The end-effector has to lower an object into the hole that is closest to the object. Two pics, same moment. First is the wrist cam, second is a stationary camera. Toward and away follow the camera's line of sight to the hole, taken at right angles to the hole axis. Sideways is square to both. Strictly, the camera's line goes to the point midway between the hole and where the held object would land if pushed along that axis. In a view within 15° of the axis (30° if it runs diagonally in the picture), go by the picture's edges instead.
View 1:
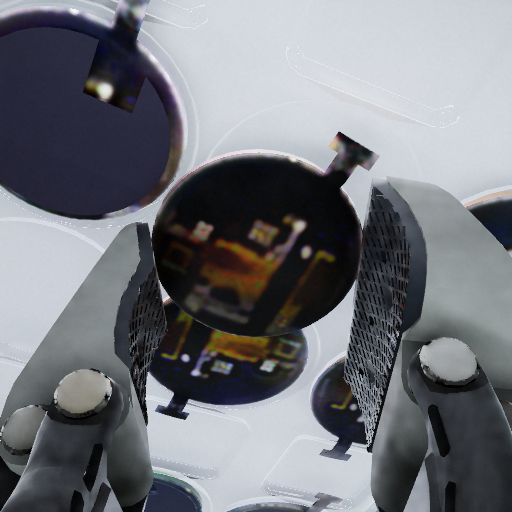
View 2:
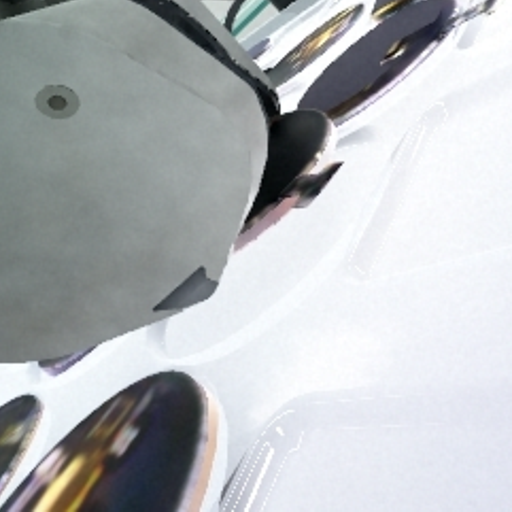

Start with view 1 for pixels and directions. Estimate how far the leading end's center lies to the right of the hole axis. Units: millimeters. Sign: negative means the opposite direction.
-11.8

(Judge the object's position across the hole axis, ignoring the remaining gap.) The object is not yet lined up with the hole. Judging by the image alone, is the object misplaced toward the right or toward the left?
Toward the left

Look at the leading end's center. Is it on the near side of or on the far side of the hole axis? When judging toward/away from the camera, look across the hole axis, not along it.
Far side

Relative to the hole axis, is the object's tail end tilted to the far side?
No

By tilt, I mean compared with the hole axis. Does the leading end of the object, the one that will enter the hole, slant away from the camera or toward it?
away

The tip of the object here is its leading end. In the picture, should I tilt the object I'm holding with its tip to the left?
No
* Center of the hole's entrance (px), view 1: (310, 204)
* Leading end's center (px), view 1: (257, 247)
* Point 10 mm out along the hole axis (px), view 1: (313, 232)
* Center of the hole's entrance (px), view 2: (266, 226)
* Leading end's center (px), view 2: (229, 196)
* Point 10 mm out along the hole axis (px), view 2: (226, 182)
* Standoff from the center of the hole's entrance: 4.3 mm
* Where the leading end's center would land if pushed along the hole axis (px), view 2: (245, 213)
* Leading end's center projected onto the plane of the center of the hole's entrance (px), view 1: (257, 235)
